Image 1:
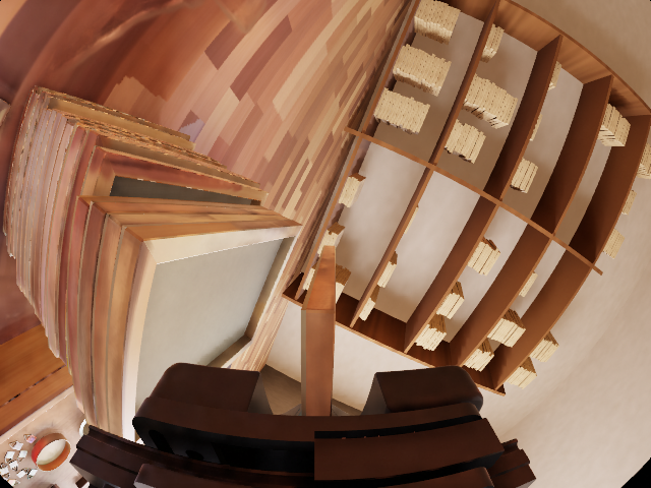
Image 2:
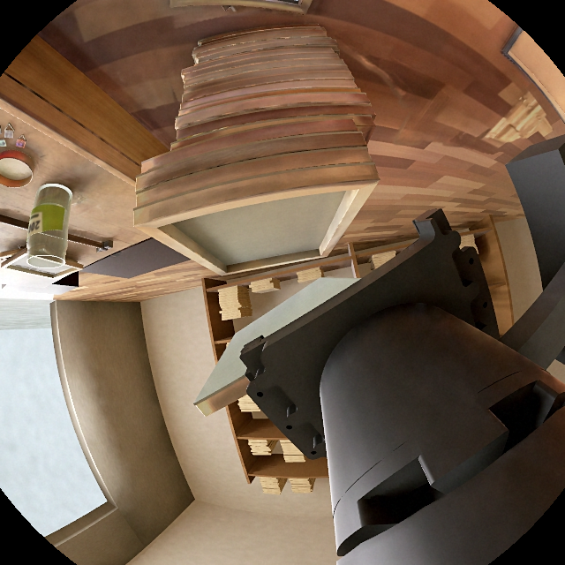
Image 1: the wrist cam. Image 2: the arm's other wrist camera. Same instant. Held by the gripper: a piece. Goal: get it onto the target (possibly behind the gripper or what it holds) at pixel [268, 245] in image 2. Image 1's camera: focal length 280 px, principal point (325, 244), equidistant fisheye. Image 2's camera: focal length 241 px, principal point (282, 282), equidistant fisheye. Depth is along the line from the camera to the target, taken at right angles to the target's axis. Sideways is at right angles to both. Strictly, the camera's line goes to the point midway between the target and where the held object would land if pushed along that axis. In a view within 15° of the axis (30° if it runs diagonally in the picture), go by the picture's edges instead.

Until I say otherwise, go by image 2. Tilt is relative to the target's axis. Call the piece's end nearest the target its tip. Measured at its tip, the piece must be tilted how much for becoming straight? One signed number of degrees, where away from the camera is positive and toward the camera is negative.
+9°
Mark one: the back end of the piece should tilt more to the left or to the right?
left
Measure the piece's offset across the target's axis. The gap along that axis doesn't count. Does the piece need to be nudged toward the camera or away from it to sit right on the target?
Toward it
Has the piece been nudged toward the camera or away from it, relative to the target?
Away from it
